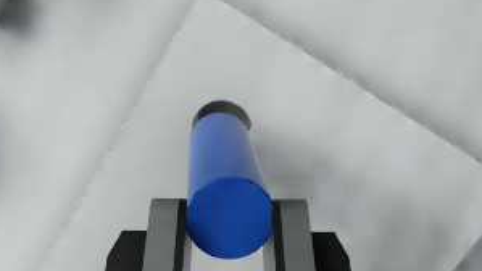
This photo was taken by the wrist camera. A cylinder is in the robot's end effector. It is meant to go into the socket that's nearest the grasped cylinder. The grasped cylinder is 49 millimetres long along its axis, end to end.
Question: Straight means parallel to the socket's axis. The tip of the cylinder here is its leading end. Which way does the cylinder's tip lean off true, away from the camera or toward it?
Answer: Away
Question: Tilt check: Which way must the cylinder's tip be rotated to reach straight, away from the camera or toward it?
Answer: The tip must be rotated 1.8° toward the camera.
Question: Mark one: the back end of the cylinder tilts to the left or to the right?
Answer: right
